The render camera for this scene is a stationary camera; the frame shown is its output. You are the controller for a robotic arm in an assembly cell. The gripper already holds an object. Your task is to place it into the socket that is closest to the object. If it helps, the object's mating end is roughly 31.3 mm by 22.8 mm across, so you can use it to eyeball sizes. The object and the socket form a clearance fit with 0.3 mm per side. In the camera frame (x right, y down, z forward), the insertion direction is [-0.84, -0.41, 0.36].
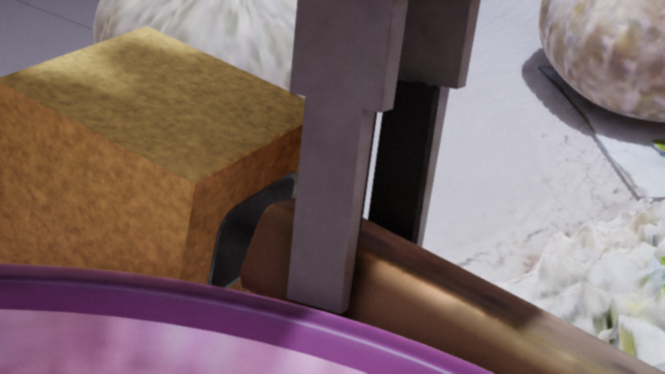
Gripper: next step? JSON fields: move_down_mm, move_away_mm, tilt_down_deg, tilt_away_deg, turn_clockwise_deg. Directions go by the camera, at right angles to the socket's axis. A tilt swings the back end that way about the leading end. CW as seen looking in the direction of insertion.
{"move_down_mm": 1.8, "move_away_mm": -1.8, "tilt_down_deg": 0, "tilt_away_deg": -1, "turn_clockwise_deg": -17}
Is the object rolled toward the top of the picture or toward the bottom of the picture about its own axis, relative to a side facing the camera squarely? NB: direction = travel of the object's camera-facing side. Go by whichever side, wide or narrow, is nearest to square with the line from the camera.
Down
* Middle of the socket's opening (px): (253, 233)
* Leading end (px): (276, 236)
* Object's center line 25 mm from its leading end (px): (363, 282)
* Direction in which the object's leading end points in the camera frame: [-0.84, -0.42, 0.34]
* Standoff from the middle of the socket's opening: 5.1 mm
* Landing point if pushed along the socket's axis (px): (260, 227)
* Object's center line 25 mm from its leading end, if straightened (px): (363, 281)
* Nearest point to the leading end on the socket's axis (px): (271, 242)
